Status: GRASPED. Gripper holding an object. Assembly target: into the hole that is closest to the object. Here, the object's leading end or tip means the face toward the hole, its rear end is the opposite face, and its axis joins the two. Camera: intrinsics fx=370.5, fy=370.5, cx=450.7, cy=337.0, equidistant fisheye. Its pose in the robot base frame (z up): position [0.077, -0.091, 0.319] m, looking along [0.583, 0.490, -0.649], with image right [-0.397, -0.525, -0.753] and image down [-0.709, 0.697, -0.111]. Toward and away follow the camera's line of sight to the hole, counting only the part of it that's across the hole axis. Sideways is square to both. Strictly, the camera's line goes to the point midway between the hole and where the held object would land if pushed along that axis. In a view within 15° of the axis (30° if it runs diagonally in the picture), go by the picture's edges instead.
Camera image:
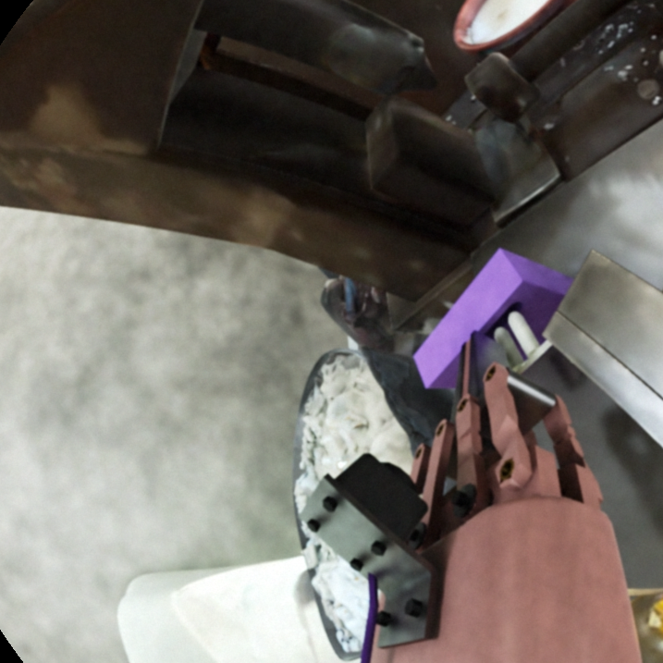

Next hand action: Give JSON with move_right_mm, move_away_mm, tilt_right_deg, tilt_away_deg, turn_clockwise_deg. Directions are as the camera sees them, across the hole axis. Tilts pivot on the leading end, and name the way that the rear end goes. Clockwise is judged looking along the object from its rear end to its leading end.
{"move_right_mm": 3.3, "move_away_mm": -0.5, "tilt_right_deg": 1, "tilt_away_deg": 4, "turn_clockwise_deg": -1}
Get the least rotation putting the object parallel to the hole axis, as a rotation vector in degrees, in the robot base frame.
[0, -4, -1]
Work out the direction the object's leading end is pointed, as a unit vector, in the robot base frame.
[1.00, -0.06, -0.08]
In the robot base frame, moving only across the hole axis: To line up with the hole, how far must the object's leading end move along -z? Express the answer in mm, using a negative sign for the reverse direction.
1.3
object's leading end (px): (492, 338)
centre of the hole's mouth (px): (494, 330)
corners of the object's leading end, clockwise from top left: (512, 309), (521, 312), (474, 363), (465, 361)
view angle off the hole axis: 59 deg
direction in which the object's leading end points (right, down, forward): [-0.31, -0.74, 0.60]
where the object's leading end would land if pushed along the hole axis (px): (490, 333)
